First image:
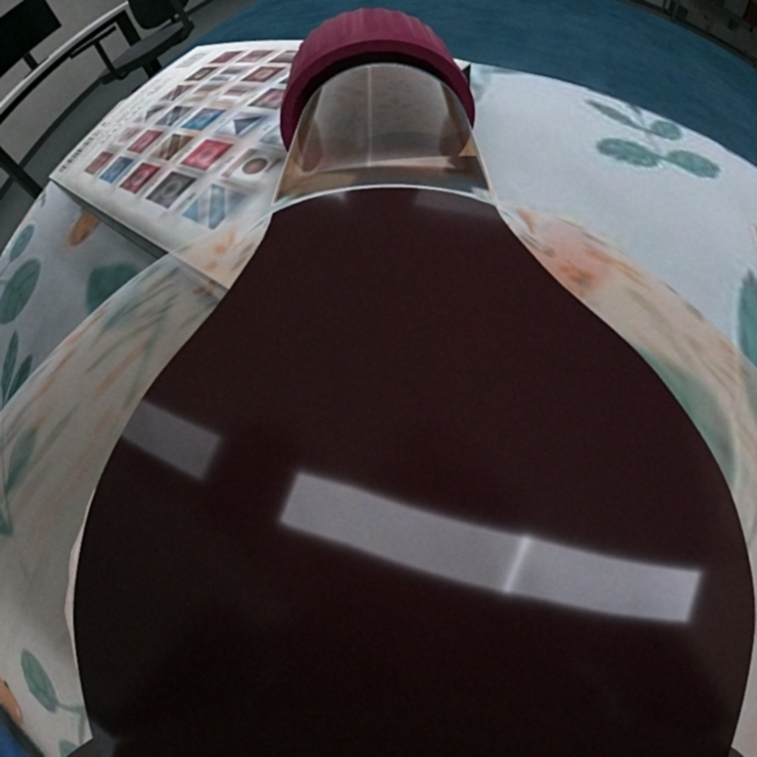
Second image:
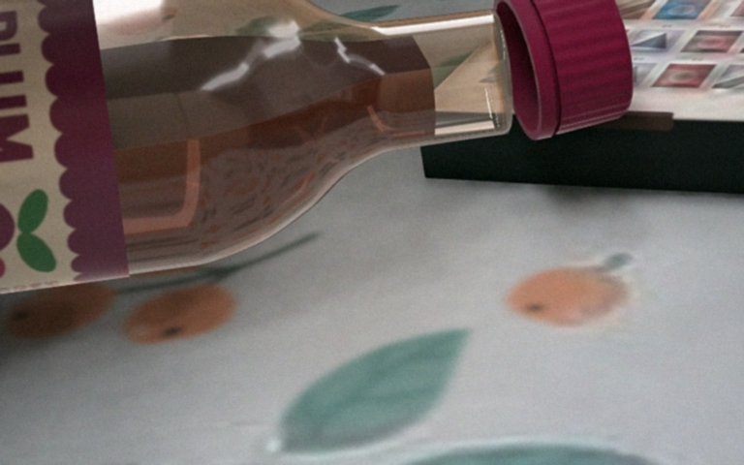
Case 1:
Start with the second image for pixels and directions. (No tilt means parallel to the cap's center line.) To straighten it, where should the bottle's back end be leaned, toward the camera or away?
It should be leaned toward the camera.

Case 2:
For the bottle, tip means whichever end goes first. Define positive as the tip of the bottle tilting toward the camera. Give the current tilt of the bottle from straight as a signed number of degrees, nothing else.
1.6

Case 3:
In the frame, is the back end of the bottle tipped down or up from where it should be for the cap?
up

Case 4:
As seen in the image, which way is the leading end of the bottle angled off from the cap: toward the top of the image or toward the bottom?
bottom

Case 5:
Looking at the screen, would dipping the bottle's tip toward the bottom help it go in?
No
